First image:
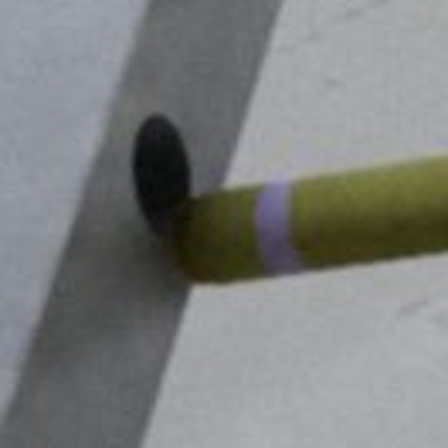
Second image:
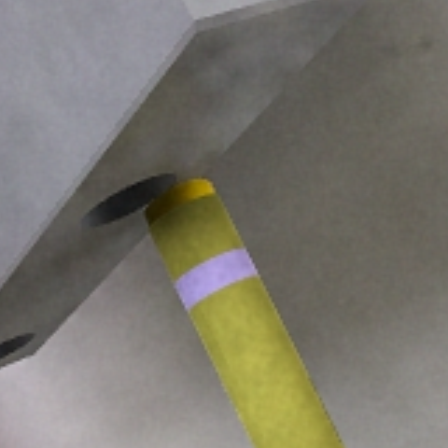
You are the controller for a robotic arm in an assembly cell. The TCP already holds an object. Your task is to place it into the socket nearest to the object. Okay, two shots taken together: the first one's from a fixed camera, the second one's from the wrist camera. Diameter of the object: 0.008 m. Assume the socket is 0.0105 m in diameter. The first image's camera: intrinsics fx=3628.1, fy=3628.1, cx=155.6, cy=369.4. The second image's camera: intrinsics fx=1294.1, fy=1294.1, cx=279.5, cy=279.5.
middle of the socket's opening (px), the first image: [162, 175]
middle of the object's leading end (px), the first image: [191, 242]
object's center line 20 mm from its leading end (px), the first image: [405, 210]
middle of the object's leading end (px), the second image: [175, 195]
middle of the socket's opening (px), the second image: [128, 201]
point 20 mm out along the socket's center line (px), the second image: [225, 385]
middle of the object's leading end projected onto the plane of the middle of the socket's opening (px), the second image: [172, 190]
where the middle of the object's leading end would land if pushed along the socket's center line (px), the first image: [186, 242]
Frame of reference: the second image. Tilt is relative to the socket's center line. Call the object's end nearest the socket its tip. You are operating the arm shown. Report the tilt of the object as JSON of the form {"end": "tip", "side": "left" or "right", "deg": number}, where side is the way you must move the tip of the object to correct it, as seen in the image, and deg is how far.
{"end": "tip", "side": "left", "deg": 2}
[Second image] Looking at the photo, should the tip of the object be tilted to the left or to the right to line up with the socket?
To the left.
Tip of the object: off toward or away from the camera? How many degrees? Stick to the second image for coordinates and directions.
Away, 2°
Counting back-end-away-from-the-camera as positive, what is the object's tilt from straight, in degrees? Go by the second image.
-2 degrees
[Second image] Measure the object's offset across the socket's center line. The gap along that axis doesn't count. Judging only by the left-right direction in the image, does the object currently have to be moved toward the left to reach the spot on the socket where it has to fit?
Yes
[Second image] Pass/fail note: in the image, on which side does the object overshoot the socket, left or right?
Right
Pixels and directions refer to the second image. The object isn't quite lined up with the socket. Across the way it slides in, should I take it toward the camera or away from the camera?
toward
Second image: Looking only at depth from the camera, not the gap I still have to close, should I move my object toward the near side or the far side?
Toward the near side.
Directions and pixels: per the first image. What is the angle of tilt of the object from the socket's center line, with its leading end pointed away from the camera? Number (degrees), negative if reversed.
1
